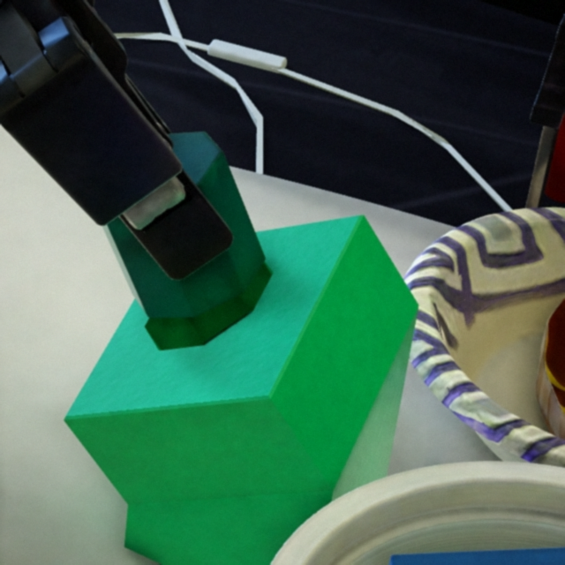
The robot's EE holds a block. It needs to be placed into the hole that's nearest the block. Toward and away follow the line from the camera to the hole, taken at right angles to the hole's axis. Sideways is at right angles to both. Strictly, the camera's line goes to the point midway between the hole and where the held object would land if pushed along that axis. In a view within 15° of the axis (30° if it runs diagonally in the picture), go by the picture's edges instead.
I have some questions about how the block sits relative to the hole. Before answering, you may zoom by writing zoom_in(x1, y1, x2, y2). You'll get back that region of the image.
zoom_in(120, 160, 360, 400)
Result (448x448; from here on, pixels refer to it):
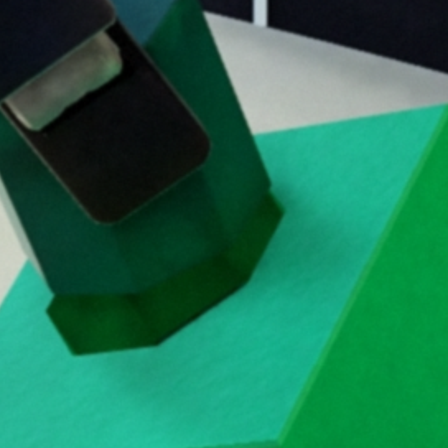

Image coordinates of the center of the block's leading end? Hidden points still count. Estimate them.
(147,219)

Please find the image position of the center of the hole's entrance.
(164,261)

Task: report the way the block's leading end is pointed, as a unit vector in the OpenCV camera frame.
[0.31, 0.79, 0.52]

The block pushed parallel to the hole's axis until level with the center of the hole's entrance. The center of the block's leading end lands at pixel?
(166,247)

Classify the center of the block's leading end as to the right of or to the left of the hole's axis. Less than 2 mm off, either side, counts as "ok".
ok

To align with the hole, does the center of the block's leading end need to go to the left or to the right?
left

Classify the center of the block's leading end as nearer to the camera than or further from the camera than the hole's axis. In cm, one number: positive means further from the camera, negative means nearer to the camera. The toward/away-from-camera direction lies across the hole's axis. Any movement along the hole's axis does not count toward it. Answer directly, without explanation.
0.34

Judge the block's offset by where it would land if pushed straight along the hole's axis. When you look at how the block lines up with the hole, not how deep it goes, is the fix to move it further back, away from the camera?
No

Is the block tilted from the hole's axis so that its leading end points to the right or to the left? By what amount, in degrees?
left, 10°

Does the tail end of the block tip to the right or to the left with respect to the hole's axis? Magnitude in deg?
right, 10°
